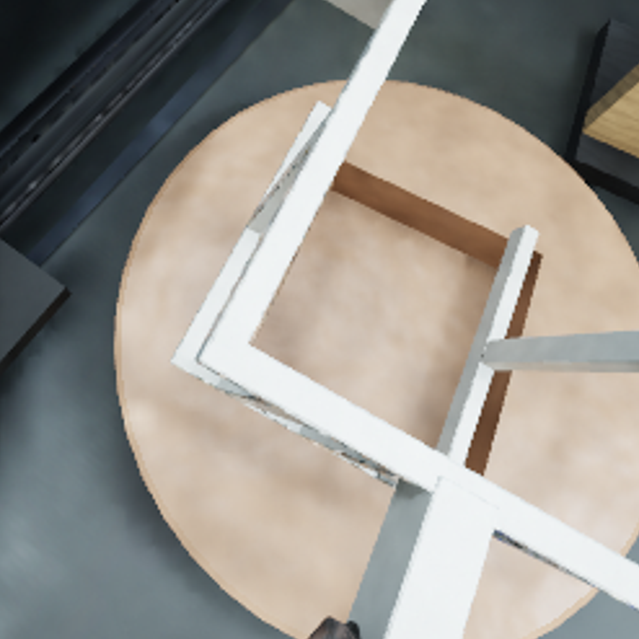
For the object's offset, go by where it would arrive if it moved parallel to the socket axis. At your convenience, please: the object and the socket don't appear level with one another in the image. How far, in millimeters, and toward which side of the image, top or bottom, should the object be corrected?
Toward the top, 3.2 mm
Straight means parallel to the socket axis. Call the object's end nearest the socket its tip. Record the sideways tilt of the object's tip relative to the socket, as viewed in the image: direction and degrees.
Left, 8°
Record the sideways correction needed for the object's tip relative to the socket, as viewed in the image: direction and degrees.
Right, 8°
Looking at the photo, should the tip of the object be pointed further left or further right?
It should be pointed further right.
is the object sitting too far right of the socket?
no
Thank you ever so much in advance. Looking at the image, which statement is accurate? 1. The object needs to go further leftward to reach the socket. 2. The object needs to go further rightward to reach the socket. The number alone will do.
2
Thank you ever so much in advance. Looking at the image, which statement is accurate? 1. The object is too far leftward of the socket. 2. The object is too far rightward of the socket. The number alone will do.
1
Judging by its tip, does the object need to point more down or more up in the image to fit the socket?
down
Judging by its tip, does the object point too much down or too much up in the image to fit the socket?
up
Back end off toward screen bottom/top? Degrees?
Toward screen bottom, 7°
